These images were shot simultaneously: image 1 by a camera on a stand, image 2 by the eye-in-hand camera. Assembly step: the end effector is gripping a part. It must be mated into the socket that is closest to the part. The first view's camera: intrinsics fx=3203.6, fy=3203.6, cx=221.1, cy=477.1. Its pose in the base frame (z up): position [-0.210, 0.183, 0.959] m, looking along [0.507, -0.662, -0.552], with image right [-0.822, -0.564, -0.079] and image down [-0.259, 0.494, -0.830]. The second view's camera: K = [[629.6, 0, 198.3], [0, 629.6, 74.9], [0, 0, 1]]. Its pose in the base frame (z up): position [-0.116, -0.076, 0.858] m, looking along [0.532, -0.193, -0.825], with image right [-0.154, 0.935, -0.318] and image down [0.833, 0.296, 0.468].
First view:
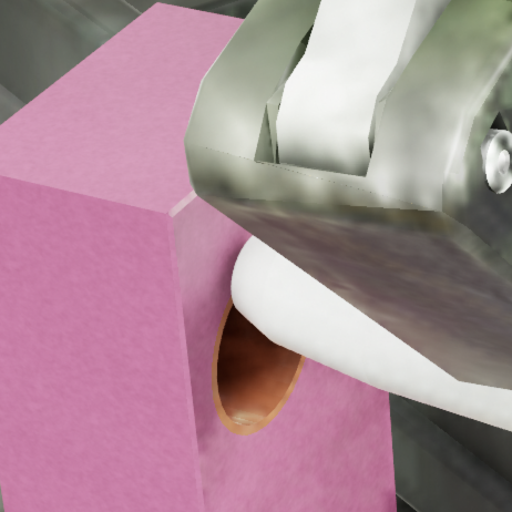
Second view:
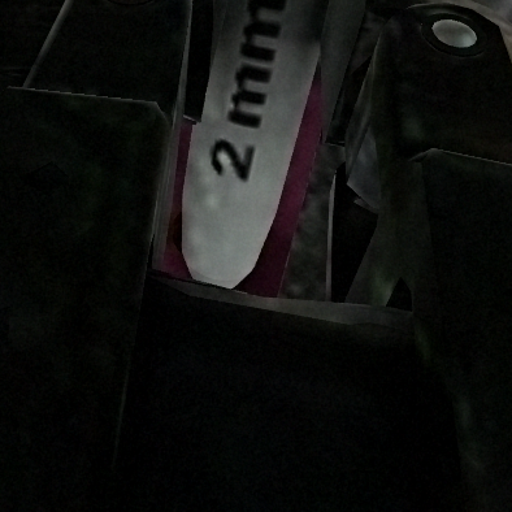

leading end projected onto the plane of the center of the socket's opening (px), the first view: (244, 268)
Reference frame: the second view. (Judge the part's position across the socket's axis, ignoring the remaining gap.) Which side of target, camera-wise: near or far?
Near.
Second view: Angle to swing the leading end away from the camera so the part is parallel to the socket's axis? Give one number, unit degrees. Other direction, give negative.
3
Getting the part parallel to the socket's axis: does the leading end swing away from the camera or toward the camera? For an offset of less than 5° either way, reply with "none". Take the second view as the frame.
none
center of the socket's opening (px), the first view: (263, 342)
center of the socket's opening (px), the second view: (218, 234)
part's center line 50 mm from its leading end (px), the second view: (253, 67)
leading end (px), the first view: (251, 270)
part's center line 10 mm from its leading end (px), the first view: (323, 291)
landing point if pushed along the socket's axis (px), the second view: (214, 277)
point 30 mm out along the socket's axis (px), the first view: (479, 396)
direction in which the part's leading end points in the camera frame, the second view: [-0.12, 0.87, 0.48]
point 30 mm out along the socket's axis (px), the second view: (236, 130)
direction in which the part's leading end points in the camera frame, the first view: [-0.85, -0.27, 0.44]
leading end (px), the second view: (214, 273)
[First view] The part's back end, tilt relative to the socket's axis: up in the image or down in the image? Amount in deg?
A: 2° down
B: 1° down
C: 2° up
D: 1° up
A
